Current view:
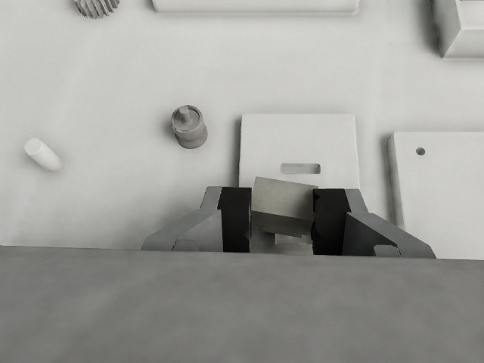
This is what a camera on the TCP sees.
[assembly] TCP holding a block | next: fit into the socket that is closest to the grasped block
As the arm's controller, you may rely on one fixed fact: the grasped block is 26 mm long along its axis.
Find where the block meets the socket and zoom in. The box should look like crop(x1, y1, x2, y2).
crop(210, 140, 370, 300)
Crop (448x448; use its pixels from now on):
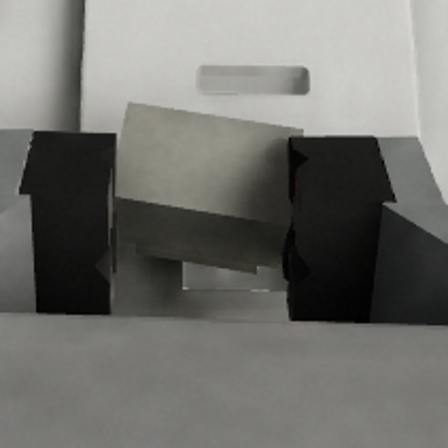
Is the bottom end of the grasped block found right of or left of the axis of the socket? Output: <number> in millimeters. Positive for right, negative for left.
-7.2
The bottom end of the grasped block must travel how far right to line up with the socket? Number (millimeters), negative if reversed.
+7.2
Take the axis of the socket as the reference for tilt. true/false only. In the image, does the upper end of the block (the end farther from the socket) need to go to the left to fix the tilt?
false
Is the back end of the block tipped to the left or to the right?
left
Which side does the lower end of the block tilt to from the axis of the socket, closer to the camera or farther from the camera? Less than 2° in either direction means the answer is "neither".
closer
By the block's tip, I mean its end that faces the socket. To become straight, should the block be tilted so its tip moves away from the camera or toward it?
It should be tilted so its tip moves away from the camera.
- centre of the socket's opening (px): [249, 254]
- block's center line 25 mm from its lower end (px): [206, 166]
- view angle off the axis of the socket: 16°
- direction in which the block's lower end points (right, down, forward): [0.06, 0.42, 0.90]
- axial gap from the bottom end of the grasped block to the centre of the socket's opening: 4.4 mm
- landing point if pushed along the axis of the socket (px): [198, 244]
